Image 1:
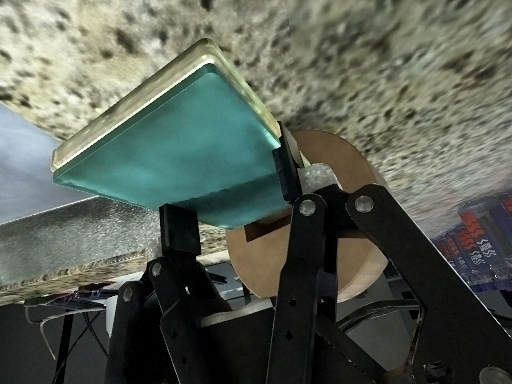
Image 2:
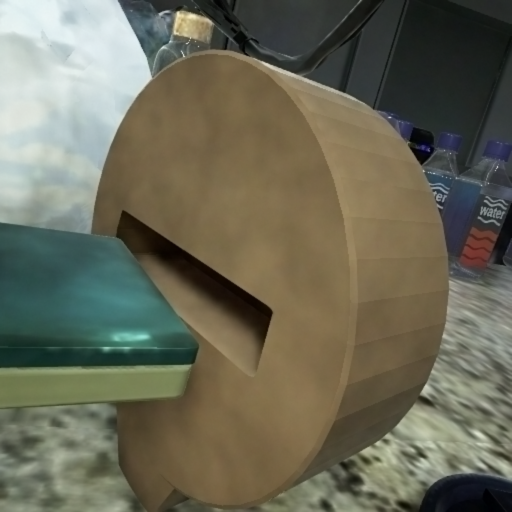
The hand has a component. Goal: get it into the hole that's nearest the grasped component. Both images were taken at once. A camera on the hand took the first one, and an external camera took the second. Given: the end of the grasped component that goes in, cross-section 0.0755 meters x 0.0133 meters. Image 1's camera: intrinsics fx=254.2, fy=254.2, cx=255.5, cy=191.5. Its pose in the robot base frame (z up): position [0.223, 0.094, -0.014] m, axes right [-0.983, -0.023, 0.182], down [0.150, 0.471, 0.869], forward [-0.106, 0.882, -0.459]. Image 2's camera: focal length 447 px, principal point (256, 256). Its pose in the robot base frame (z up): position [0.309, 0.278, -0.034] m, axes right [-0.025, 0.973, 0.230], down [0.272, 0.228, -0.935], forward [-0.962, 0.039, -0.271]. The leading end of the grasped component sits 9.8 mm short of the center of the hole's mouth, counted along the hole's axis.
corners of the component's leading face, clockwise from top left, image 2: (119, 236), (204, 346), (189, 400), (112, 272)
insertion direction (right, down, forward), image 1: [0.64, 0.25, 0.72]
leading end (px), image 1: (272, 205)
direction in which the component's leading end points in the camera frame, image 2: [0.83, 0.11, 0.54]
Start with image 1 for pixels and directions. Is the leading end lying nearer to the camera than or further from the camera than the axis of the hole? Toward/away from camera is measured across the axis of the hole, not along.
further
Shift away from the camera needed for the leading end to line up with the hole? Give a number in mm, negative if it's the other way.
-5.4
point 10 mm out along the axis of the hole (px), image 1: (277, 209)
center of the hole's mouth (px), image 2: (174, 277)
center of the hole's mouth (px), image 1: (285, 212)
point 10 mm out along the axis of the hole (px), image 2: (143, 279)
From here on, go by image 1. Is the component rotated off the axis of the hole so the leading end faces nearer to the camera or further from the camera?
further
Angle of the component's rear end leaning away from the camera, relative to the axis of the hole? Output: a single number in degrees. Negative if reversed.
-11
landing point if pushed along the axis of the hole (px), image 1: (280, 208)
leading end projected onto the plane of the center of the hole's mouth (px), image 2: (177, 296)
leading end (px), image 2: (146, 299)
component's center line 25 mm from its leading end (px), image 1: (255, 195)
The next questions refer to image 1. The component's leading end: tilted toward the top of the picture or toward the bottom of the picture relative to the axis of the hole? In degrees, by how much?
down, 4°
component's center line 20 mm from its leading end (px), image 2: (70, 294)
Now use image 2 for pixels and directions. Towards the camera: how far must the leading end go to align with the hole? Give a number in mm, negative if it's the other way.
-0.8
